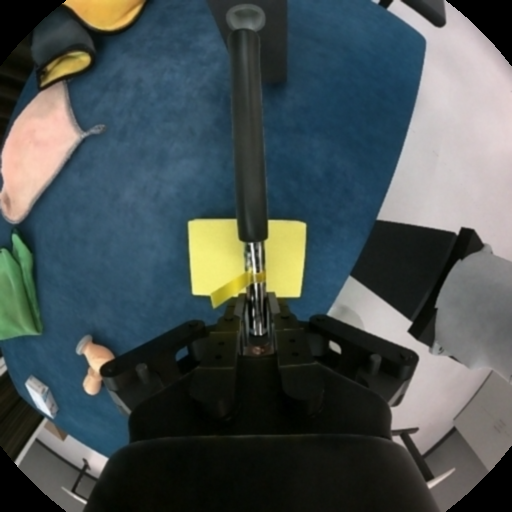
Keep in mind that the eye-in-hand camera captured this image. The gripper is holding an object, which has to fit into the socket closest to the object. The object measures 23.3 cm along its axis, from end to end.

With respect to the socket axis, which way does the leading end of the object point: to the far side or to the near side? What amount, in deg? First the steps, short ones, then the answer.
If it were straight, the object would be seen about 45° from end-on
It's seen about 51° from end-on
Its back end leans 51 - 45 = 6° to the far side, so its leading end points to the near side
So: 6 degrees to the near side

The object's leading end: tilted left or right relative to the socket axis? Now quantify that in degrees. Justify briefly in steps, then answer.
Leading end at (243, 37)
50 mm back along its center line: (246, 102)
If it were straight, that would be at (245, 99)
The difference has a component of 0.7 px right
At about 1.84 px/mm, that's 0.7 / 1.84 = 0.4 mm
Its back end leans asin(0.4 / 50) = 0° that way
So: 0 degrees
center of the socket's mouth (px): (245, 19)
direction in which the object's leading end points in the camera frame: [-0.05, -0.95, -0.31]
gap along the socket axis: 19.4 mm
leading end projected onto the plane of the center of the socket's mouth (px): (243, 19)
